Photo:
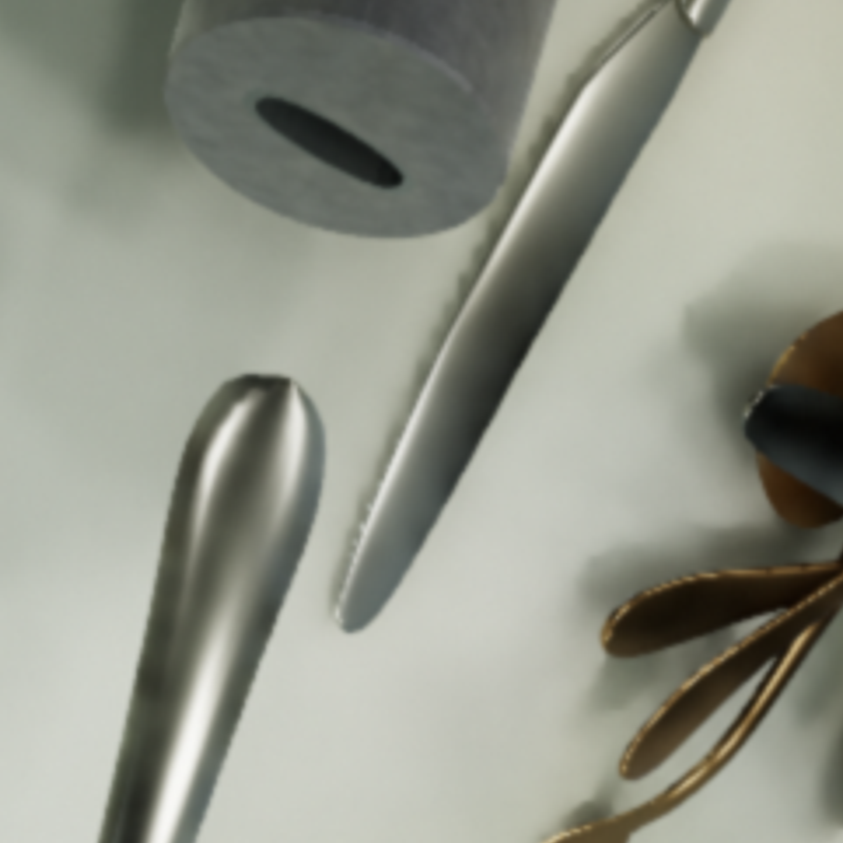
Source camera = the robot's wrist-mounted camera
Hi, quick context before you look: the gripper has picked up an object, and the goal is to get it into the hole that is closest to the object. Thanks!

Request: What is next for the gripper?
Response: Shift the object 1.8 mm to the left and 4.3 mm further from the camera. Then guide it straight in.
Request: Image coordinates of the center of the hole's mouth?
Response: (331, 144)
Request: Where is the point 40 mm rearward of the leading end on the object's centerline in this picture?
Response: (181, 734)
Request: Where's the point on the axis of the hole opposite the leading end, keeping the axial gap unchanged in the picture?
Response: (261, 388)
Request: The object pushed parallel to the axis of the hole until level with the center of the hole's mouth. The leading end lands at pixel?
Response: (353, 127)
